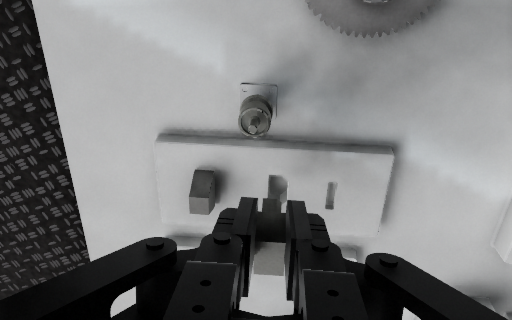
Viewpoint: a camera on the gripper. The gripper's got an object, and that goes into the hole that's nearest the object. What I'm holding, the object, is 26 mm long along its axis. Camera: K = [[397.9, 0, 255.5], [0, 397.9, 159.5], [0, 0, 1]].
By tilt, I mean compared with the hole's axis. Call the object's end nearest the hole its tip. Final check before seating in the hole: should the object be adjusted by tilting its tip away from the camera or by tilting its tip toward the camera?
It should be adjusted by tilting its tip 10.5° away from the camera.
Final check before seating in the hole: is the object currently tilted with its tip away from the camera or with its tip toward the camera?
It is tilted with its tip 10.5° toward the camera.
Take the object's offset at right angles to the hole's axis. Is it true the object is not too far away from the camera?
Yes
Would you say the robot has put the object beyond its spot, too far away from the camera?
No
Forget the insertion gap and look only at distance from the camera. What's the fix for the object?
Move it away from the camera.
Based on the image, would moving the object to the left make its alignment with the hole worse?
Yes
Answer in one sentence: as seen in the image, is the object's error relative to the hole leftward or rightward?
Its error is leftward.
